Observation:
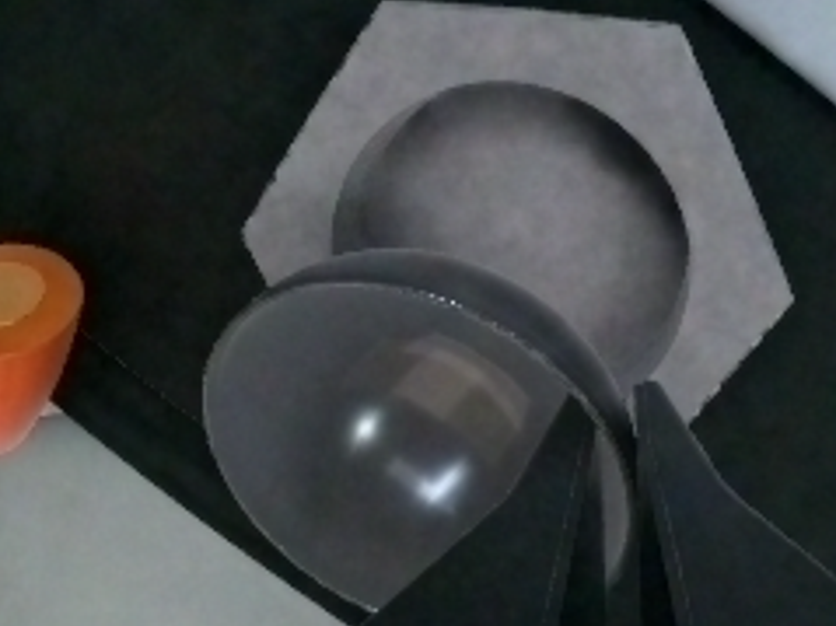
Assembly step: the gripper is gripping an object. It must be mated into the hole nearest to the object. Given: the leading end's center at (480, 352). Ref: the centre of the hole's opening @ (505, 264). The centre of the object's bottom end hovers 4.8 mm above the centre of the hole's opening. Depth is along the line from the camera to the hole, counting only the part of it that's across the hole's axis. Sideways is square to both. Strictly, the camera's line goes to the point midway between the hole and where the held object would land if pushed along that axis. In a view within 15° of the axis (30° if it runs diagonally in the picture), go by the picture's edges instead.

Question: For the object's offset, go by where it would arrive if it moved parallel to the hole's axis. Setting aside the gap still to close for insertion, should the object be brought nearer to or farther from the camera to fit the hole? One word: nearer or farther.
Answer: nearer
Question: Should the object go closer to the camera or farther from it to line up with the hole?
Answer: Closer
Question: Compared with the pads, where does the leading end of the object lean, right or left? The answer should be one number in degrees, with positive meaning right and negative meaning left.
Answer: 13
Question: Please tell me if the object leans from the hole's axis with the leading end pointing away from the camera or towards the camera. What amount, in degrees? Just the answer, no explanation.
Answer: towards, 16°
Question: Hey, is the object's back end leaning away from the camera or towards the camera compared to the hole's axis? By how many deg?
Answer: away, 16°
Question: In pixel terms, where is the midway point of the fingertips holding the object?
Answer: (621, 430)
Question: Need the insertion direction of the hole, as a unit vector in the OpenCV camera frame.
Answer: [0.11, -0.33, 0.94]
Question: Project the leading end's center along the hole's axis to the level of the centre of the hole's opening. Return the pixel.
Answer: (487, 340)
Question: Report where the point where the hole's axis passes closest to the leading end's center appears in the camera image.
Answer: (498, 274)
